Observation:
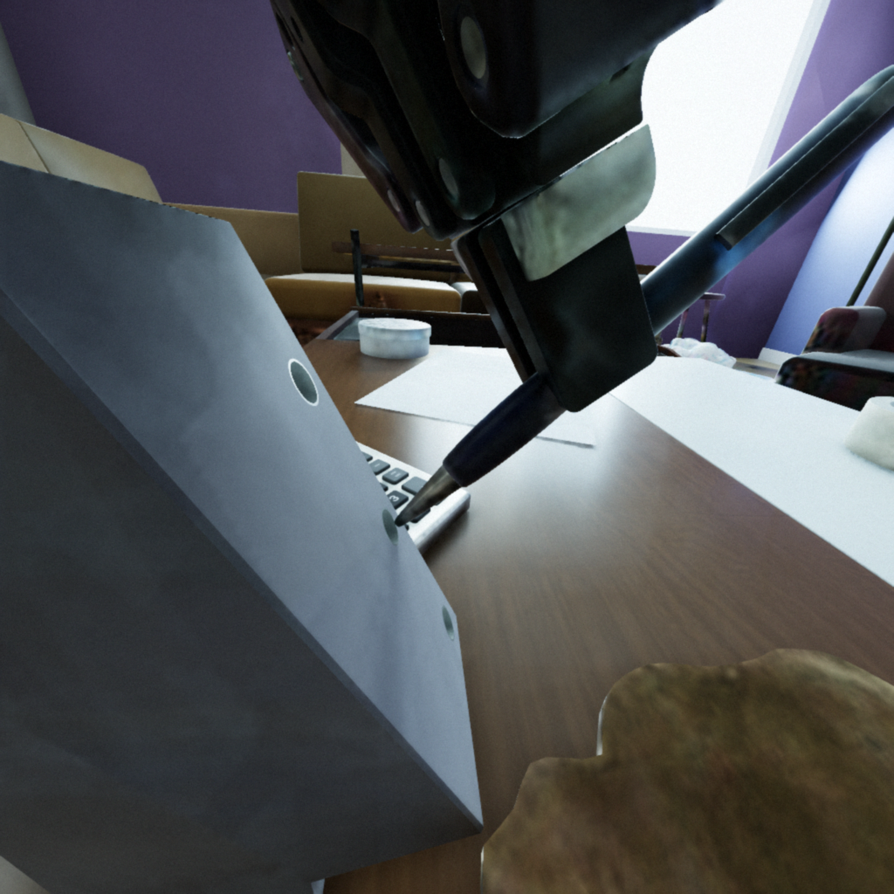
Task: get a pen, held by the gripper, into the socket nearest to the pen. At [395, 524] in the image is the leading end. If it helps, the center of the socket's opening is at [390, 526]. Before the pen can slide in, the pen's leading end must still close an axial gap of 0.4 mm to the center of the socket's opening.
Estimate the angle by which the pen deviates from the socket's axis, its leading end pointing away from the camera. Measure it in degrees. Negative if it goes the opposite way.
2
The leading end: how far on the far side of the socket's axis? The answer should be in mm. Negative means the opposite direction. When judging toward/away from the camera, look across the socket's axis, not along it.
2.8
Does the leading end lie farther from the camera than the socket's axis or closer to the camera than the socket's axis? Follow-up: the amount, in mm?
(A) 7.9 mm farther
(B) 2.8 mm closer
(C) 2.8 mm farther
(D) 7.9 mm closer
C
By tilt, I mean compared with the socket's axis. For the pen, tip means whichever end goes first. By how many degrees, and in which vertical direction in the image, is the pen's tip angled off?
20° down
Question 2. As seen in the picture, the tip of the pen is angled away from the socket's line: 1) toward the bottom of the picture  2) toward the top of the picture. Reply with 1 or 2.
1
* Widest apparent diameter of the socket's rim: 36 px
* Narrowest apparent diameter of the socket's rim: 11 px
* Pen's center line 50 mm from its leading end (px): [568, 374]
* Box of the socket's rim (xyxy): [382, 509, 398, 543]
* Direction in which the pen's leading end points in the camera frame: [-0.75, 0.66, 0.07]
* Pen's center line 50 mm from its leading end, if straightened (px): [612, 443]
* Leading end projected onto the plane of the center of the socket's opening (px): [394, 525]
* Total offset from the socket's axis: 2.8 mm
